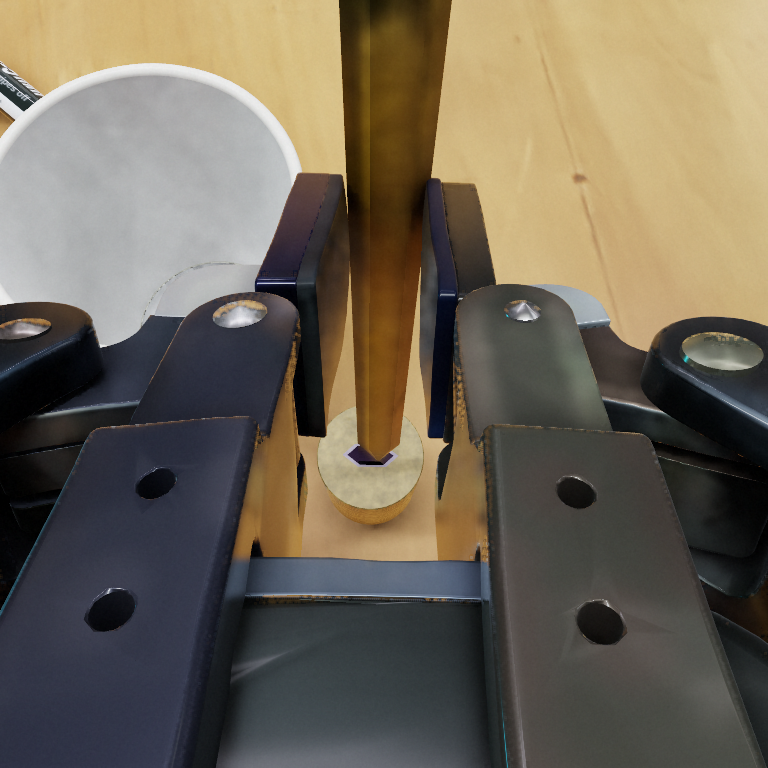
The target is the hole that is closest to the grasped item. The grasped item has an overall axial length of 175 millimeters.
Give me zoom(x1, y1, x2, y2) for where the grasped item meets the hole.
zoom(310, 390, 430, 510)
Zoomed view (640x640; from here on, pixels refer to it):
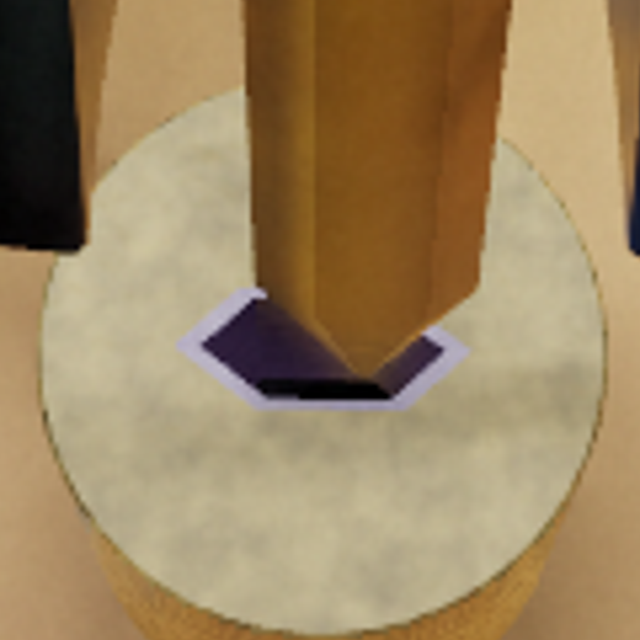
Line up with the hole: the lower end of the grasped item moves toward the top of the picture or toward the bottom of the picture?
Up
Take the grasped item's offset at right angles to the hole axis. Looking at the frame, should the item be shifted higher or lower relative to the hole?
Higher
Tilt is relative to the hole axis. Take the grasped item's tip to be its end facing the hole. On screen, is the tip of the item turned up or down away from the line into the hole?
down
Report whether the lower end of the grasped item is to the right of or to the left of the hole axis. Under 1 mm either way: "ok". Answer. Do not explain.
Right
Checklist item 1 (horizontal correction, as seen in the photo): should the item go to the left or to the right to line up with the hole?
Left
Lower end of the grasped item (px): [363, 373]
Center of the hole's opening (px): [322, 349]
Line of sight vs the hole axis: 10 degrees
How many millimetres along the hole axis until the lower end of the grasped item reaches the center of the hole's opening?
Unclear when looking along the axis: probably 6 to 30 mm. A look from the side would help.
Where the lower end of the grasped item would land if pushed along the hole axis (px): [361, 403]
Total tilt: 8 degrees
